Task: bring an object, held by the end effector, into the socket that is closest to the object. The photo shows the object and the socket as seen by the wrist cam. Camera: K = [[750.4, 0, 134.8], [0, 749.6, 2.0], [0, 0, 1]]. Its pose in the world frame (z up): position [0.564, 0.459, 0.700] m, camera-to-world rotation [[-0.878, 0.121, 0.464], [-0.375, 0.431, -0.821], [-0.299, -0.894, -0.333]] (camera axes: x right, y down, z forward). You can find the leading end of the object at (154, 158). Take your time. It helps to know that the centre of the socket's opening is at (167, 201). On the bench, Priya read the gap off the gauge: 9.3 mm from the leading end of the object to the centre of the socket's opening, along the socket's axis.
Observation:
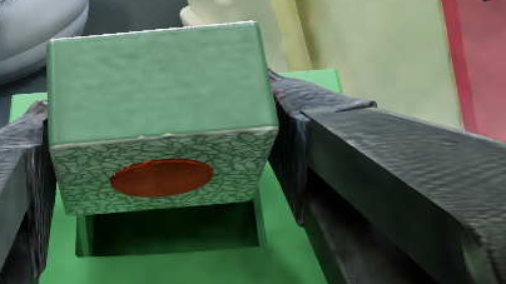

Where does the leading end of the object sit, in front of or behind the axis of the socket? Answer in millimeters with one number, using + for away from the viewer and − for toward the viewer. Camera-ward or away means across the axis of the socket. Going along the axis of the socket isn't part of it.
+5

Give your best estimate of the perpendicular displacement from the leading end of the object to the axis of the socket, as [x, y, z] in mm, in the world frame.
[-2.8, 3.6, -2.5]

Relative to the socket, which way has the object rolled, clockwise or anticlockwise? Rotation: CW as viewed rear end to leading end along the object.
Anticlockwise

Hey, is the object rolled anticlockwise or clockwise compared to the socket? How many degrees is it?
Anticlockwise, 3 degrees

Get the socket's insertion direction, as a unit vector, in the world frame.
[0.32, -0.35, -0.88]

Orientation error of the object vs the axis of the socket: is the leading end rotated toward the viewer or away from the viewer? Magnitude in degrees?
Away, 12 degrees

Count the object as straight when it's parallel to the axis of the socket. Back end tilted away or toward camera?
toward

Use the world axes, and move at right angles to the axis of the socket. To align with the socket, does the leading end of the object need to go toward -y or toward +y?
+y

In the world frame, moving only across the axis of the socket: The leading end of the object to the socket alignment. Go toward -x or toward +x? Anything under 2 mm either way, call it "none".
-x

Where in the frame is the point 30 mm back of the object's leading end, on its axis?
(154, 97)

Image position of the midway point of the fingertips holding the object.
(151, 102)

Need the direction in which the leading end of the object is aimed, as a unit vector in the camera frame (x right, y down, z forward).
[0.02, 0.52, 0.85]

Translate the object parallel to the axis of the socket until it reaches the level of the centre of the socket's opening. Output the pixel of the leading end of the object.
(158, 181)
